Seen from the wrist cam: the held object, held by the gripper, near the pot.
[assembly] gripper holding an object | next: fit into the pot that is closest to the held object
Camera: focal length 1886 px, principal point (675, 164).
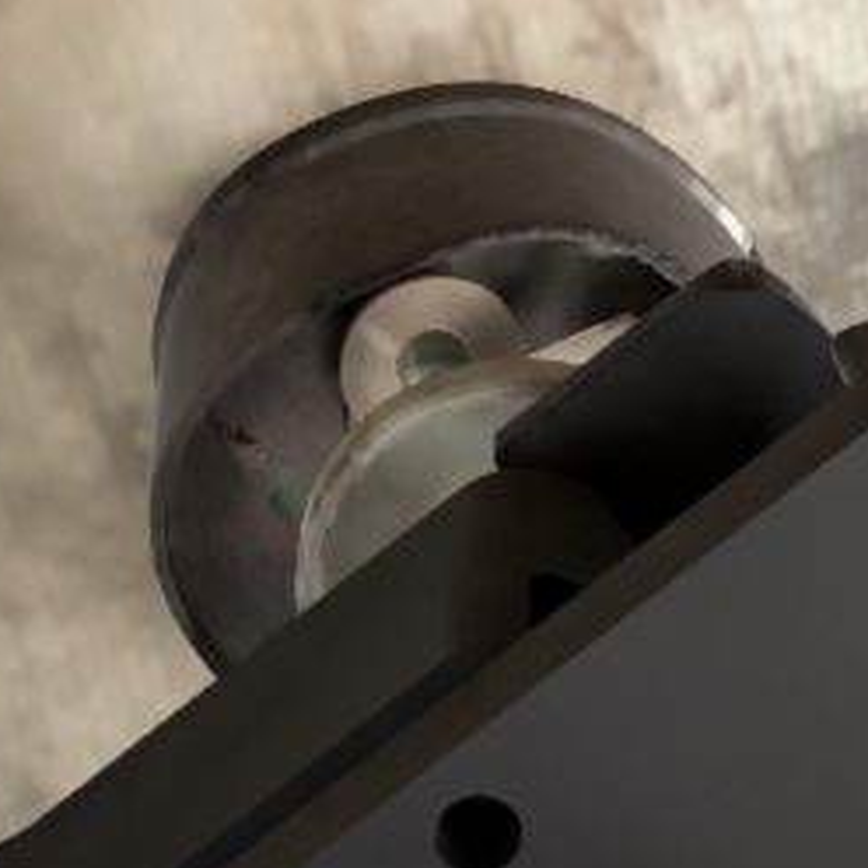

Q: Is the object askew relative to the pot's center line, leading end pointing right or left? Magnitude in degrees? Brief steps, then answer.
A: Leading end at (517, 556)
10 mm back along its center line: (522, 609)
If it were straight, that would be at (538, 607)
The difference has a component of 15.9 px left
At about 10.53 px/mm, that's 15.9 / 10.53 = 1.5 mm
Its back end leans asin(1.5 / 10) = 9° that way, so its leading end points right
So: Right, 9°
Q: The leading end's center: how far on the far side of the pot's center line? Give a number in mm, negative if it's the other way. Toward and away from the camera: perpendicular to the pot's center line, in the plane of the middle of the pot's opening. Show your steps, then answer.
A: Leading end at (517, 556), pot at (492, 536)
Gap along the axis ≈ 20.3 mm
Pushed straight in, it lands at (479, 465)
Its miss has a component of 70.2 px to the near side
Scale that way ≈ 7.8 px/mm
Offset = 70.2 / 7.8 = 9.0 mm
So: -9.0
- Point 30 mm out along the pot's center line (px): (551, 684)
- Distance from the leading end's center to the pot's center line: 9.1 mm
